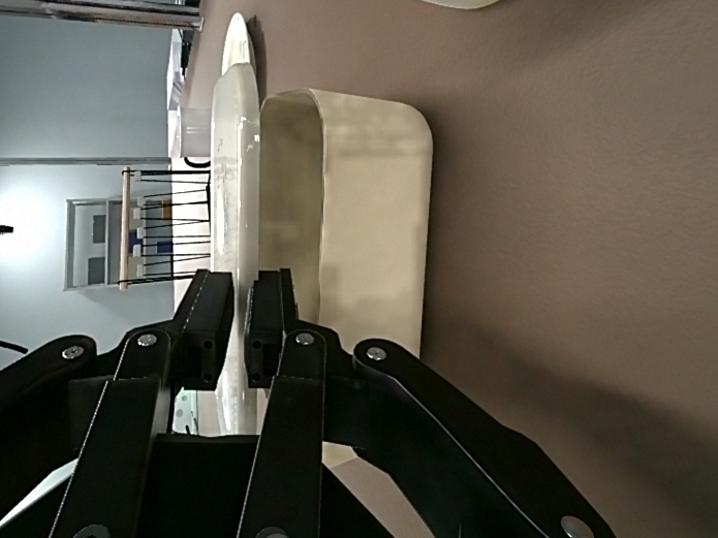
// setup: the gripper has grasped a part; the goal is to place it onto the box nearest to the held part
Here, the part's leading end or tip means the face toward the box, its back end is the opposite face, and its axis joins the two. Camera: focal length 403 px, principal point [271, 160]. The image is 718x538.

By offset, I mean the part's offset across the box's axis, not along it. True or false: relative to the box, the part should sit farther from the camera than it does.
True
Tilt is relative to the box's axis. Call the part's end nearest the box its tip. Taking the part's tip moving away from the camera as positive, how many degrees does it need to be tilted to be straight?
3°
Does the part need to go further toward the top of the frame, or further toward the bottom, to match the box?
Further toward the bottom
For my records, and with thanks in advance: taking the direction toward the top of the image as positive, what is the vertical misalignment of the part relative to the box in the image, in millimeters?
+4.7 mm
